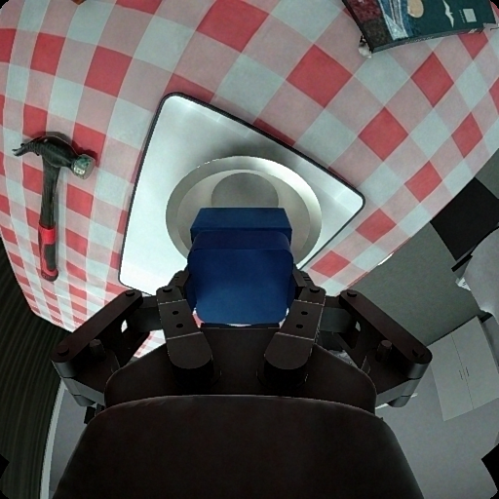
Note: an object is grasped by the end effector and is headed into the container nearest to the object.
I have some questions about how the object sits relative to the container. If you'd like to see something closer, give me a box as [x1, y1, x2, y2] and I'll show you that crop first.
[110, 130, 330, 350]
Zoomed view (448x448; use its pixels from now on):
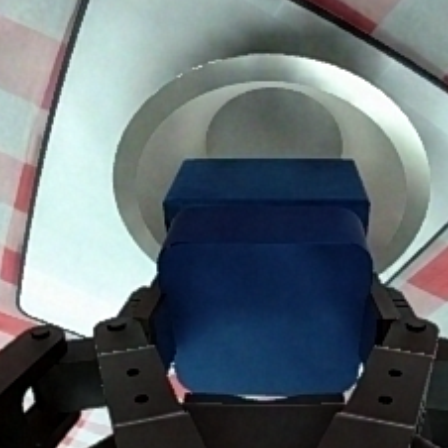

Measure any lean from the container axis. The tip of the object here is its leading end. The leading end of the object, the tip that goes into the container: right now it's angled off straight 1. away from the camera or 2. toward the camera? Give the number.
1

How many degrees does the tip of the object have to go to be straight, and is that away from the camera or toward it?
14°, toward the camera

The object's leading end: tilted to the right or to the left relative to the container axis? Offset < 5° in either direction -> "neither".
neither

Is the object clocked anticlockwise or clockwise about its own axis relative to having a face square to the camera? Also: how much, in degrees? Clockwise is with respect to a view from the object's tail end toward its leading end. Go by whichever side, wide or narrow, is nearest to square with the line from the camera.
Anticlockwise, 2°
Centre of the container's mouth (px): [270, 205]
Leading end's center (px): [269, 232]
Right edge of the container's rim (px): [403, 214]
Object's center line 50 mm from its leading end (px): [266, 311]
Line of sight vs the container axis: 40°
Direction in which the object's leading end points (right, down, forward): [-0.01, -0.51, 0.86]
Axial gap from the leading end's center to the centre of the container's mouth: 17.2 mm
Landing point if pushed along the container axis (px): [270, 204]
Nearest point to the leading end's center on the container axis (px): [268, 233]
